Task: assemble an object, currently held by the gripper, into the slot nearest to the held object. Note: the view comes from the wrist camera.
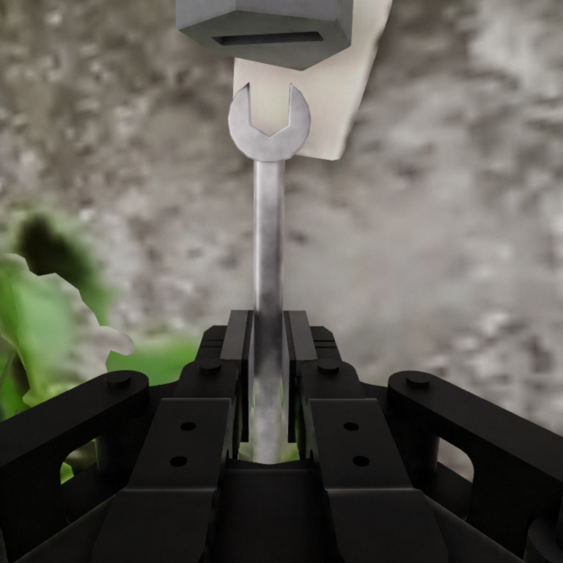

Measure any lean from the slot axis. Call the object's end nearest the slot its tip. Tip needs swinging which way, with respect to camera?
Away from the camera.

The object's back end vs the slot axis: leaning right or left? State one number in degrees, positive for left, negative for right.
-0.9

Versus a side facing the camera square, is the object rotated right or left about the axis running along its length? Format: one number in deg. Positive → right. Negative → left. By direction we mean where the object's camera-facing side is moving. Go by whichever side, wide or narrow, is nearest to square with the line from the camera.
-1.4

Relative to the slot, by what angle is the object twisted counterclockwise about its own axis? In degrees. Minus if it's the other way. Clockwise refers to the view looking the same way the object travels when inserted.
-15.8

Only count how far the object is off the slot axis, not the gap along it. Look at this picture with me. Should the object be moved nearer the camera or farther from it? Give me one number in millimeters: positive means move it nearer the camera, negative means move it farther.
+13.9 mm

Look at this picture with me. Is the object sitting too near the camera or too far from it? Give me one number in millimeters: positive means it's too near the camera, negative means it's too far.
-13.9 mm

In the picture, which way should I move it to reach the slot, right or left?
left

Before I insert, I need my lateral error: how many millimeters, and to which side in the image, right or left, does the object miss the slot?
0.9 mm, right

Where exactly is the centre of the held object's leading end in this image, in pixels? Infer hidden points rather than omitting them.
(269, 82)

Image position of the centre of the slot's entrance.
(267, 38)

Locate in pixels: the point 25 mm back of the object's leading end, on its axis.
(269, 176)

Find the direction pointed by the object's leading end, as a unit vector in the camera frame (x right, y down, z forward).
[0.01, -0.98, -0.21]

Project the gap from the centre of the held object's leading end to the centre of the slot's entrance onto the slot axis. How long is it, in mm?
7.7 mm

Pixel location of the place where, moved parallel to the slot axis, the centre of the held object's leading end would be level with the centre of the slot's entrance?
(270, 53)

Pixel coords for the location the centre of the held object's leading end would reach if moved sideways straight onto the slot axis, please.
(266, 71)
